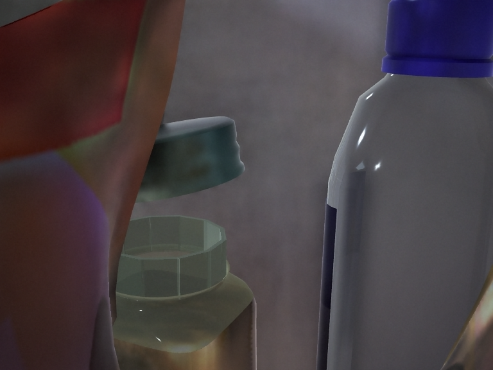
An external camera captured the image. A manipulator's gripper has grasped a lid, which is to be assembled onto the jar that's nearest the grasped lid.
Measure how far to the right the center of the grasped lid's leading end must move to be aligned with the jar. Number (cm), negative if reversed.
-0.3
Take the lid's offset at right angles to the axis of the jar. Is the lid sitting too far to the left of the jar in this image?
No
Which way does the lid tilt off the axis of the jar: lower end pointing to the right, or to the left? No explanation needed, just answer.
Right
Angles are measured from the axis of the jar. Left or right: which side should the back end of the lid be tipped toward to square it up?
Right
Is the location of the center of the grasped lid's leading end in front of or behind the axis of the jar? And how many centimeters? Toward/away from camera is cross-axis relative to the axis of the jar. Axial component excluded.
0.6 cm behind
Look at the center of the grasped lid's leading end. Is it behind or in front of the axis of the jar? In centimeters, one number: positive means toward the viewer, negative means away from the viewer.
-0.6
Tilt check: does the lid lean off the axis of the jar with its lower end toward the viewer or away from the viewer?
Toward
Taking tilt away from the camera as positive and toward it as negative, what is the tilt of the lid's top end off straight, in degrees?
+4°
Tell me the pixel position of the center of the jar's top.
[162, 234]
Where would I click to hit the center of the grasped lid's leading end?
[172, 182]
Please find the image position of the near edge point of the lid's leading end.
[173, 198]
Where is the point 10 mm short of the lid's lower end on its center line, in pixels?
[166, 150]
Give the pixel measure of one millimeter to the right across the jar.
3.3
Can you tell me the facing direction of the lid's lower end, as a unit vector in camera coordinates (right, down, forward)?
[0.17, 0.96, 0.22]
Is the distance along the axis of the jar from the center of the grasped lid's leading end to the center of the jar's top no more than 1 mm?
No
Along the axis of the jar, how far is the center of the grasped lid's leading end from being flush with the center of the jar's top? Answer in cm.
1.5 cm
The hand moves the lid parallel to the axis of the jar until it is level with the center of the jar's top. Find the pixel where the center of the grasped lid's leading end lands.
[173, 228]
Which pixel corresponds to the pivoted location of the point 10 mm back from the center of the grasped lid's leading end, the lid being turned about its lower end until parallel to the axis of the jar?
[172, 150]
